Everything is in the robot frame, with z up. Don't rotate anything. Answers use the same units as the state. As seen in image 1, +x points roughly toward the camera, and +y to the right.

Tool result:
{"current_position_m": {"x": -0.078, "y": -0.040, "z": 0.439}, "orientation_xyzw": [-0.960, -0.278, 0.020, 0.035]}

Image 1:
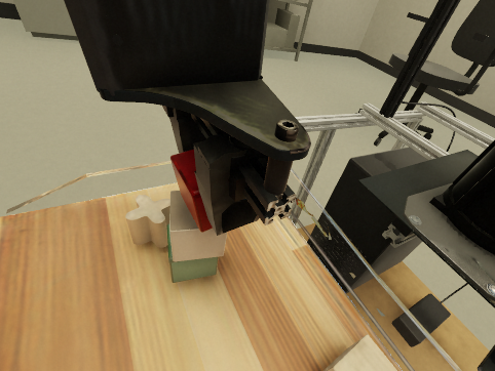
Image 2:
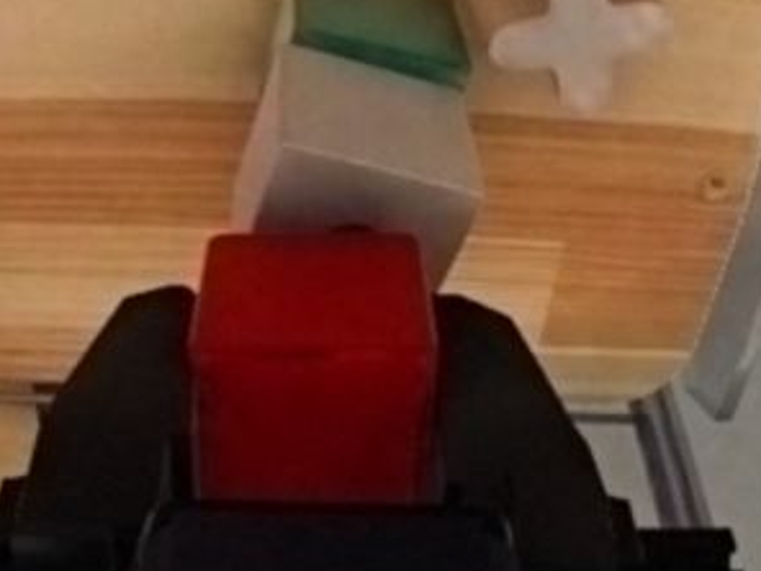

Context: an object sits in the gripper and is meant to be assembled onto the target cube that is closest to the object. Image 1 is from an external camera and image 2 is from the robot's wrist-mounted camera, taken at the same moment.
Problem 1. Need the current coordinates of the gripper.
{"x": -0.078, "y": -0.040, "z": 0.439}
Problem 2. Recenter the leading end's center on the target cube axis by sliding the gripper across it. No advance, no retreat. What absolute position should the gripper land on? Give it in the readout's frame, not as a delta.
{"x": -0.078, "y": -0.050, "z": 0.439}
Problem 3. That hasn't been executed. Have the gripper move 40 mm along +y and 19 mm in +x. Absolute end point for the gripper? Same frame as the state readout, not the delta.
{"x": -0.059, "y": 0.000, "z": 0.439}
